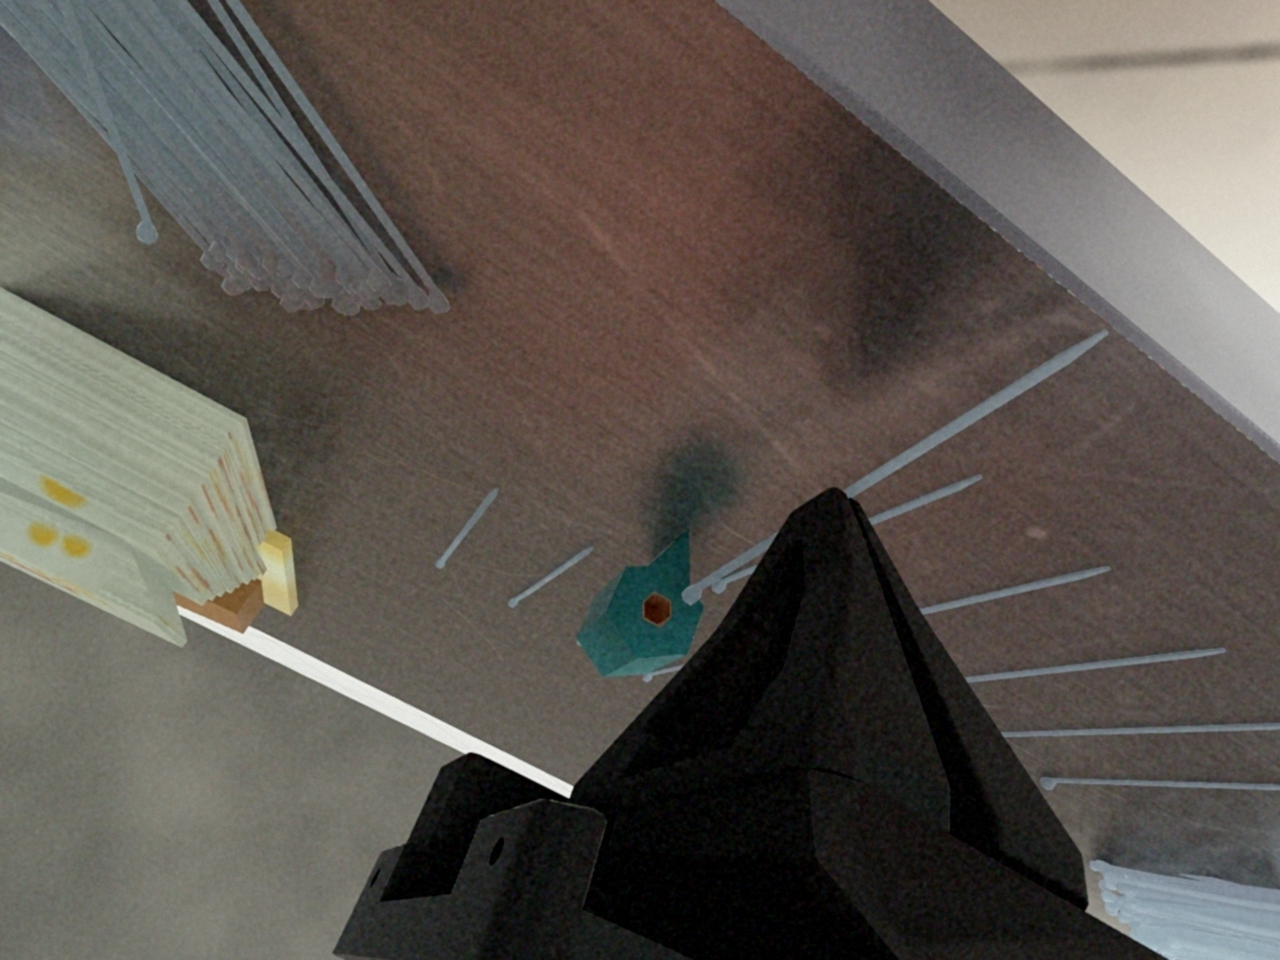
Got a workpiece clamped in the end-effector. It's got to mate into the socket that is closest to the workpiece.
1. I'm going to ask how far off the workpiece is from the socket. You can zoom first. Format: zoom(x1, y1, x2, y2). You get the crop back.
zoom(610, 530, 770, 690)
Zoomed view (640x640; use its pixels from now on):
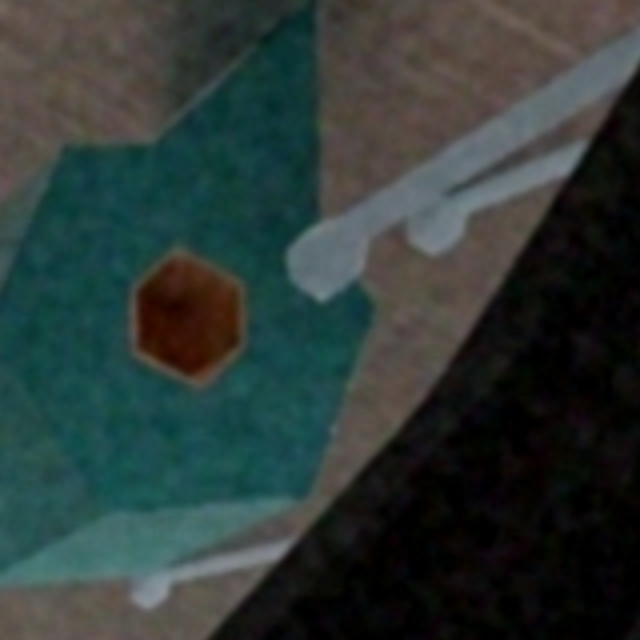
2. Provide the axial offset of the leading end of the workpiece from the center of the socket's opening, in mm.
24 mm
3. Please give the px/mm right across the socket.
12.4
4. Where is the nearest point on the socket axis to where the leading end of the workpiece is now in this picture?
(306, 235)
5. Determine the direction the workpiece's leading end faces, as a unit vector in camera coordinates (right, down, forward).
[-0.52, 0.48, 0.71]
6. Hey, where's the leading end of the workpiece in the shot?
(302, 274)
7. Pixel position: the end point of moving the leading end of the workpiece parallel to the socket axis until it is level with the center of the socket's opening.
(184, 352)
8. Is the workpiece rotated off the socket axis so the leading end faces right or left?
left
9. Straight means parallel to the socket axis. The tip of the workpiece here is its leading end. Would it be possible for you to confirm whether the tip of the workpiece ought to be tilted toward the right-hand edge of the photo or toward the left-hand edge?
It ought to be tilted toward the right-hand edge.
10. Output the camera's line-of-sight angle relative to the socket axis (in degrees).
24°
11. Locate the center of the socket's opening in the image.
(188, 317)
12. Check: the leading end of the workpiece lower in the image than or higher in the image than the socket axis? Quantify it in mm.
lower, 3 mm
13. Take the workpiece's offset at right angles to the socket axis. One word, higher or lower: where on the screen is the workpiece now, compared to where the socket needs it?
lower
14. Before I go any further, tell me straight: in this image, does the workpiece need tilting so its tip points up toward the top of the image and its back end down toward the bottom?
Yes
